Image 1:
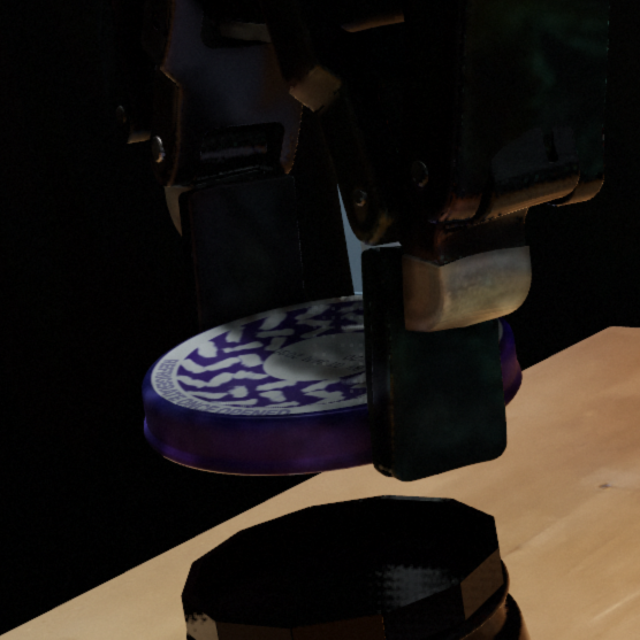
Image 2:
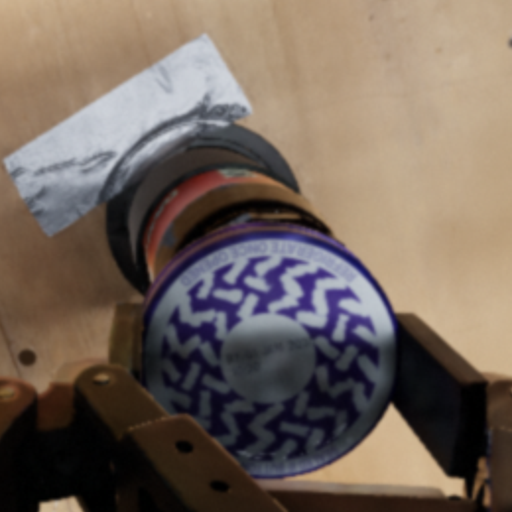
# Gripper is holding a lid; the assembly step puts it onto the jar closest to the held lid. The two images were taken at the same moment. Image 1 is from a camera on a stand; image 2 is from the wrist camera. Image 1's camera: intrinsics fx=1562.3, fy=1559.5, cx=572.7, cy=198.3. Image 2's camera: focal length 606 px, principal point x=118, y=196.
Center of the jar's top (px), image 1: x=342, y=554
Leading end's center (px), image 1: x=336, y=398
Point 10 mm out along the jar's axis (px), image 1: x=335, y=505
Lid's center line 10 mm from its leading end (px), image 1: x=329, y=346
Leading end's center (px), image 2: x=261, y=345
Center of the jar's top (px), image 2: x=271, y=308
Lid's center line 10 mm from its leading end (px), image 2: x=269, y=361
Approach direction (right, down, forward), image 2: [-0.01, -0.17, 0.98]
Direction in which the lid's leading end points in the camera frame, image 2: [0.05, -0.16, 0.99]
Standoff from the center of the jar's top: 33.8 mm
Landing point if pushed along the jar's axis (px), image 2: x=235, y=301
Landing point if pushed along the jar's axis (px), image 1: x=362, y=574
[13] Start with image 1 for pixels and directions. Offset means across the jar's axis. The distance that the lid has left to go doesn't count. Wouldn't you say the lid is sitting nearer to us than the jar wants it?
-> Yes
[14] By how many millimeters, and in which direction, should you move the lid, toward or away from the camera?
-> 11.1 mm away from the camera
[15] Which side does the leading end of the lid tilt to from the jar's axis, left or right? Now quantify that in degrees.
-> 0.7° left
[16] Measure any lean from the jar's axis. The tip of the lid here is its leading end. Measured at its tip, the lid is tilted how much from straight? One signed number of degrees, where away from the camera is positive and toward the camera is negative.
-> +3.6°
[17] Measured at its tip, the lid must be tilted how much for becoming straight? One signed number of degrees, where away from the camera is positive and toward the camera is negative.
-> -3.6°
